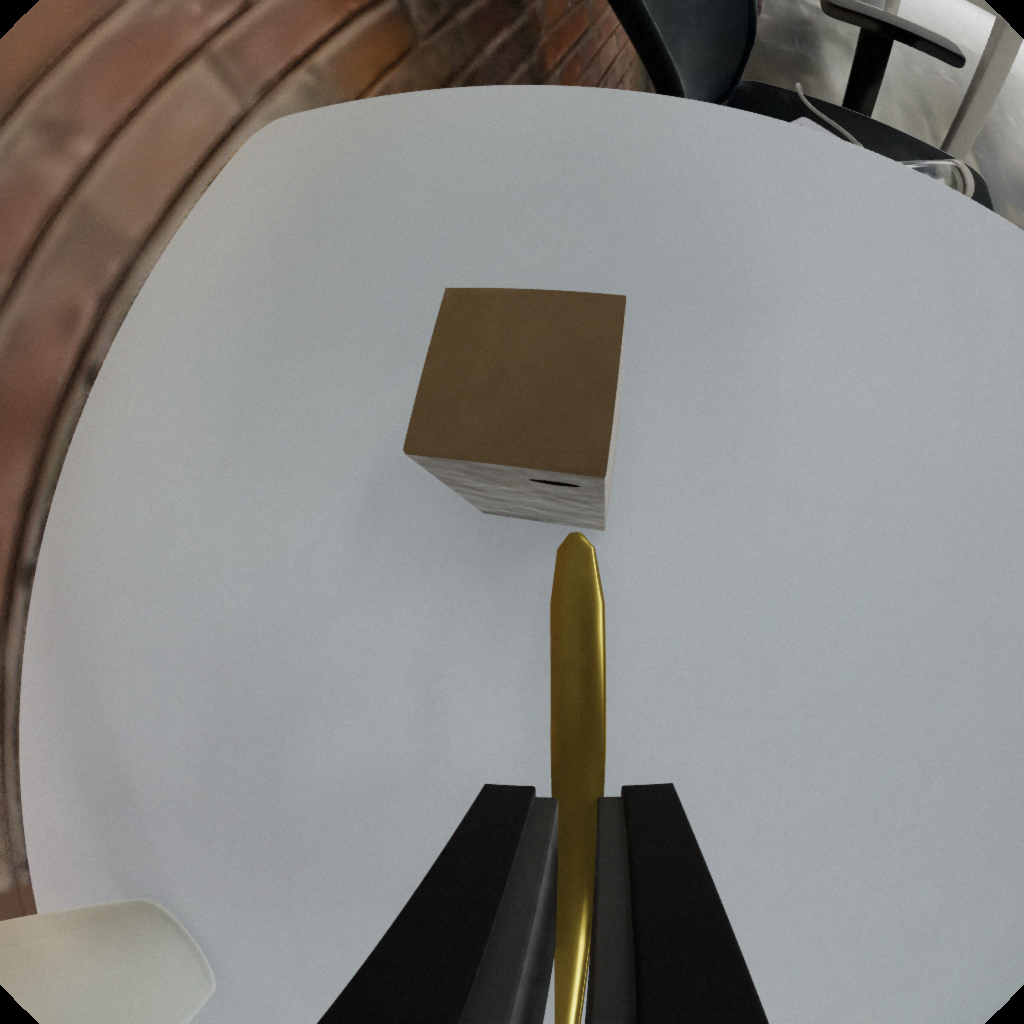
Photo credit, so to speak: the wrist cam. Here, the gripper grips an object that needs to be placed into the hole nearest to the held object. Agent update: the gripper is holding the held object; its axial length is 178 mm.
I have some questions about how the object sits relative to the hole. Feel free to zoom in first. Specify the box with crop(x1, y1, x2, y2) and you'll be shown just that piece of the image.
crop(390, 400, 750, 760)
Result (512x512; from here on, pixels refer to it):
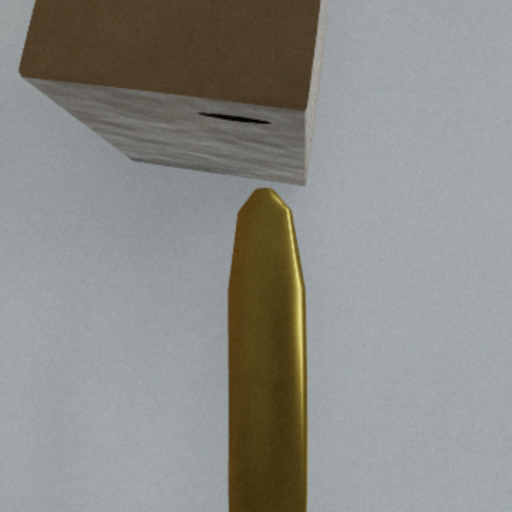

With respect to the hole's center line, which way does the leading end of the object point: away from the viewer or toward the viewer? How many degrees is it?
2 deg away

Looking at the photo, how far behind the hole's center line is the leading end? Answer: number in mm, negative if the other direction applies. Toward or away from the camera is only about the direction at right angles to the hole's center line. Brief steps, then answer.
Leading end at (263, 188), hole at (233, 118)
Gap along the axis ≈ 7.4 mm
Pushed straight in, it lands at (276, 109)
Its miss has a component of 15.2 px toward the viewer
Scale that way ≈ 2.47 px/mm
Offset = 15.2 / 2.47 = 6.2 mm
=> -6.2

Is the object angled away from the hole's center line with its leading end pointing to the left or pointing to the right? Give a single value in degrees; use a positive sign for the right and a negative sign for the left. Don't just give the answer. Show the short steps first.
Leading end at (263, 188)
20 mm back along its center line: (268, 414)
If it were straight, that would be at (225, 409)
The difference has a component of 42.3 px to the right
At about 11.33 px/mm, that's 42.3 / 11.33 = 3.7 mm
Its rear end leans asin(3.7 / 20) = 11° that way, so its leading end points to the left
=> -11

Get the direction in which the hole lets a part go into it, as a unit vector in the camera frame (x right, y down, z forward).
[0.17, -0.97, 0.15]

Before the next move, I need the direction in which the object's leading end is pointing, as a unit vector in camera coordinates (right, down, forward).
[-0.01, -0.98, 0.21]
